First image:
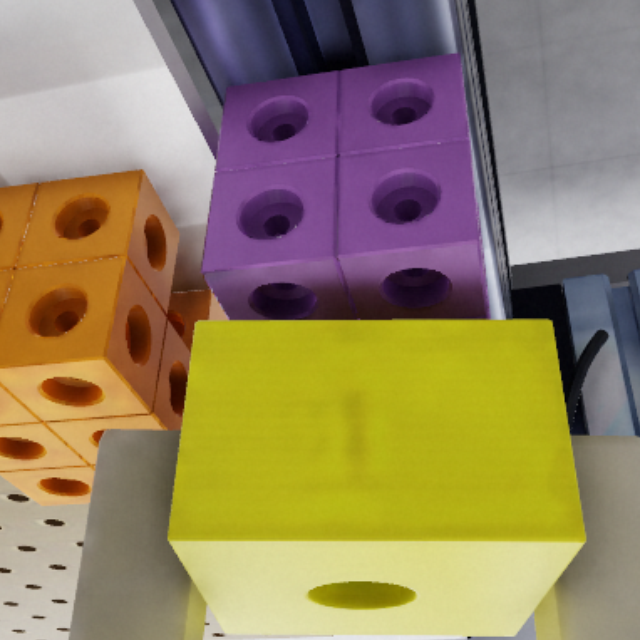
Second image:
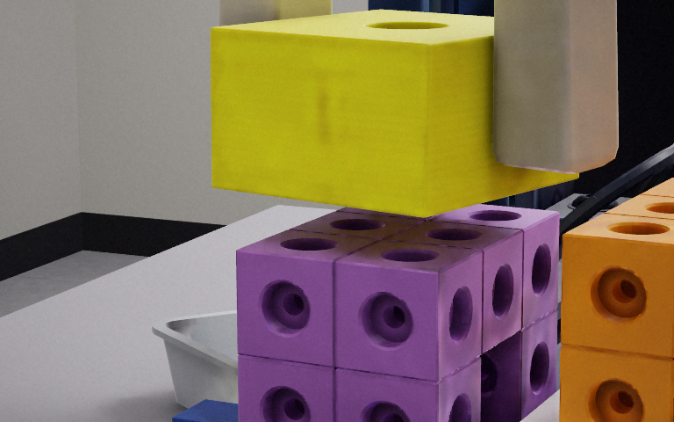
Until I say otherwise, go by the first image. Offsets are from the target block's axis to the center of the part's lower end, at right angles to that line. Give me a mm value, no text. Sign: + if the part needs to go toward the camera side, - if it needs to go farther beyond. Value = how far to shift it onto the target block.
-2.3

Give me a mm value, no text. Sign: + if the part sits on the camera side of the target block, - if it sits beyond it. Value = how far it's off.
2.3

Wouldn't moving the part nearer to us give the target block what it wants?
No

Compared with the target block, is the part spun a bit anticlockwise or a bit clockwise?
clockwise

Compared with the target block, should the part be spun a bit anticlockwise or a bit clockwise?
anticlockwise
